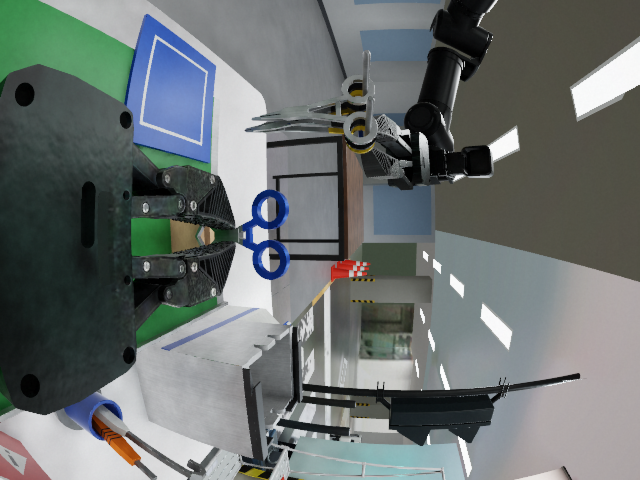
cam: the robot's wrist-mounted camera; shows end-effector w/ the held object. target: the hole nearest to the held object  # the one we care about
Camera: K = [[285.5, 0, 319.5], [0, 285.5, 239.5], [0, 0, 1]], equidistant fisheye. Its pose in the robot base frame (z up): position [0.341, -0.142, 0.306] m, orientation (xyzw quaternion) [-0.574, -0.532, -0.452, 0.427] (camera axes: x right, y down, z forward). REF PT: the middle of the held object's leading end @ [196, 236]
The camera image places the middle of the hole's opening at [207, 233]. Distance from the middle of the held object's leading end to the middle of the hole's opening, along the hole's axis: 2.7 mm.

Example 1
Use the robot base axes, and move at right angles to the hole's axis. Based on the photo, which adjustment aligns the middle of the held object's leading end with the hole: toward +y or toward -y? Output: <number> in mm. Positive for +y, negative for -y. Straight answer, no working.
19
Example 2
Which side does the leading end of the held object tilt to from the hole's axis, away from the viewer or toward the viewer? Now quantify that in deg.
Away, 6°
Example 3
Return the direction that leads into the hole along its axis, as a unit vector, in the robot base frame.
[0.00, 0.00, -1.00]
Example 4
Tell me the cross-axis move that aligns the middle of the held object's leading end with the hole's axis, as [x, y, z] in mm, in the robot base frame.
[-1.7, 18.7, 0.0]
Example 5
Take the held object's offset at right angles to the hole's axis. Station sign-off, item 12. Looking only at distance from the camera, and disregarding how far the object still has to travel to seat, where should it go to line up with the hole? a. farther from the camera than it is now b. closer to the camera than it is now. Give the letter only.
a
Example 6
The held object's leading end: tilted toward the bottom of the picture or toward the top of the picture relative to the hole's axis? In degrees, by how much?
0°
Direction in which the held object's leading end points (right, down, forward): [-0.94, 0.01, 0.33]
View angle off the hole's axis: 54°
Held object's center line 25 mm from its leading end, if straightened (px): [222, 235]
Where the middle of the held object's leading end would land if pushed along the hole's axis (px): [194, 236]
